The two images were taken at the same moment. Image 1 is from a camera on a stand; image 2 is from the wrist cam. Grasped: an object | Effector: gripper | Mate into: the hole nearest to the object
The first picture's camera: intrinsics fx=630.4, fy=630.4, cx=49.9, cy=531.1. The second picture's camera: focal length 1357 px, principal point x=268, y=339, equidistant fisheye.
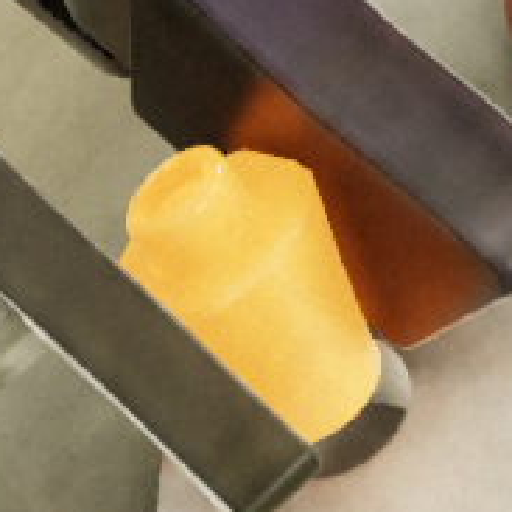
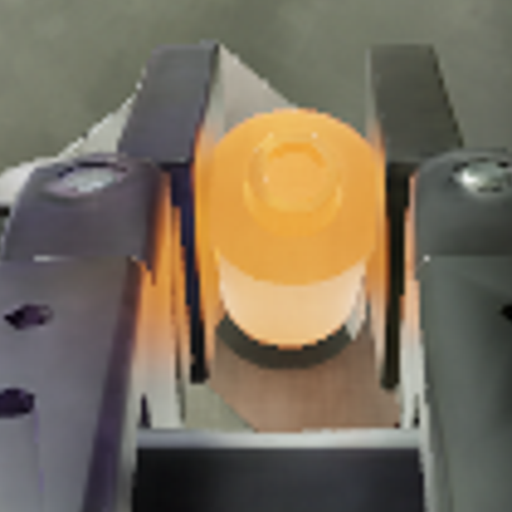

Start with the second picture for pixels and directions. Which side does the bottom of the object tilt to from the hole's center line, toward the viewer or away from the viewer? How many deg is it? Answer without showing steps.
Away, 6°

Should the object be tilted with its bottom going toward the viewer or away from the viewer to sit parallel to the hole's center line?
Toward

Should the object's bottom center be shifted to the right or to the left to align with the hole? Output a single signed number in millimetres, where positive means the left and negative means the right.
0
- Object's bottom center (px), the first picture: x=302, y=384
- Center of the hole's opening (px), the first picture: x=318, y=405
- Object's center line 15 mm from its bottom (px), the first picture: x=242, y=296
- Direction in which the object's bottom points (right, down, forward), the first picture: [0.64, 0.39, 0.66]
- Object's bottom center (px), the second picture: x=289, y=279
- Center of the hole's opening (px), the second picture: x=286, y=296
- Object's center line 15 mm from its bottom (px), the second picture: x=291, y=226
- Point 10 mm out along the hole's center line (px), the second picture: x=289, y=255
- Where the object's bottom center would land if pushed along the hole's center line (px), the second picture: x=287, y=298
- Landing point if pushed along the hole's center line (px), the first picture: x=315, y=405
